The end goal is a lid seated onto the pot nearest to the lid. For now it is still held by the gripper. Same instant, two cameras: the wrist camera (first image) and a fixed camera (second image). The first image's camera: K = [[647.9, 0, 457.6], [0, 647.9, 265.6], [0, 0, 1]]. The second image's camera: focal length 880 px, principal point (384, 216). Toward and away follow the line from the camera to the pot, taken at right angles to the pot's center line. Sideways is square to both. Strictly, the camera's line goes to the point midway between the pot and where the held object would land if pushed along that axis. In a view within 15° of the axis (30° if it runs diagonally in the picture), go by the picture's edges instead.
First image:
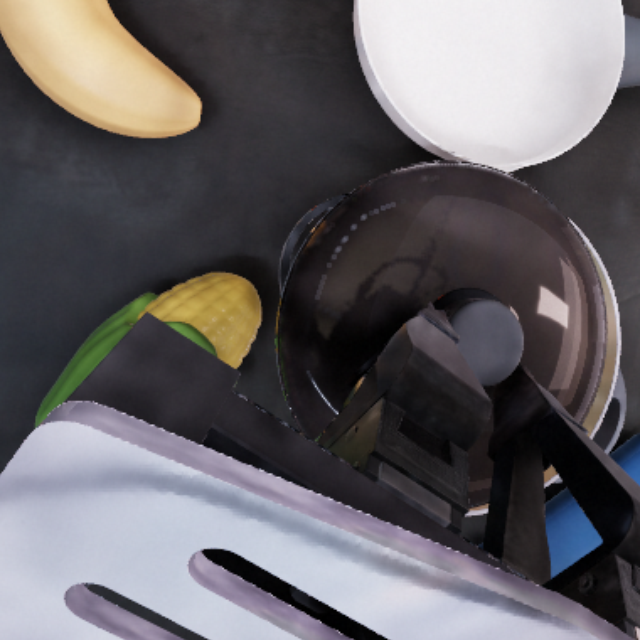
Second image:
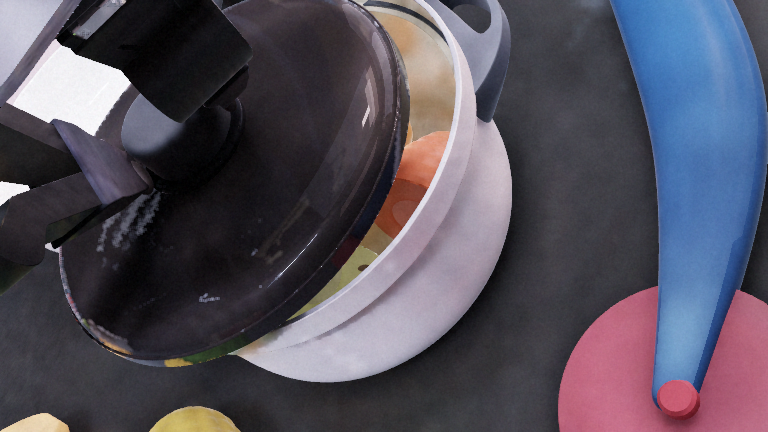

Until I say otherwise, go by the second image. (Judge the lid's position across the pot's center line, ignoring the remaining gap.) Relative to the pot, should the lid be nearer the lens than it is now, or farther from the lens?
Nearer
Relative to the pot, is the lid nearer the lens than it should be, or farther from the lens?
Farther
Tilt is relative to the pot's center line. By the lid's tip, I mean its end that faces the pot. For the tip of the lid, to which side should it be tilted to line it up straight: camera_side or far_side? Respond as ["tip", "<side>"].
["tip", "far_side"]
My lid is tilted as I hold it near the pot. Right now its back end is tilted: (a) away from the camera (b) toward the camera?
a
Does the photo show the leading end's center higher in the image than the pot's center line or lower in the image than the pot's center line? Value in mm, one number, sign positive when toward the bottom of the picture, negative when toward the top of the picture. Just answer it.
12.7
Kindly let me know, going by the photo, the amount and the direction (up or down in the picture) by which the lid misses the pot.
Down, 12.7 mm
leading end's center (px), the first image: (451, 333)
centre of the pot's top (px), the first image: (478, 348)
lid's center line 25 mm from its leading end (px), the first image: (479, 340)
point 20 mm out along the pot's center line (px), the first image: (501, 356)
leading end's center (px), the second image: (230, 170)
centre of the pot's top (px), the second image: (270, 144)
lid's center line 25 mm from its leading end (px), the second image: (169, 121)
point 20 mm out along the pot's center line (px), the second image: (226, 104)
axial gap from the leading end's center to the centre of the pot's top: 3.6 mm
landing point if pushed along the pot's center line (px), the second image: (238, 177)
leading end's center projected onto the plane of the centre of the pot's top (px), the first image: (448, 332)
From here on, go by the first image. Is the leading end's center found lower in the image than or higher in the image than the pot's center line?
higher
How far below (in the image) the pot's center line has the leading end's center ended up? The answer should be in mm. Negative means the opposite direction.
-1.9
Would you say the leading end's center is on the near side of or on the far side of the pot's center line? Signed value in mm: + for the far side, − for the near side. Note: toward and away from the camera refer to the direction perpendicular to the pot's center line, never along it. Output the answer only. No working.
-12.7
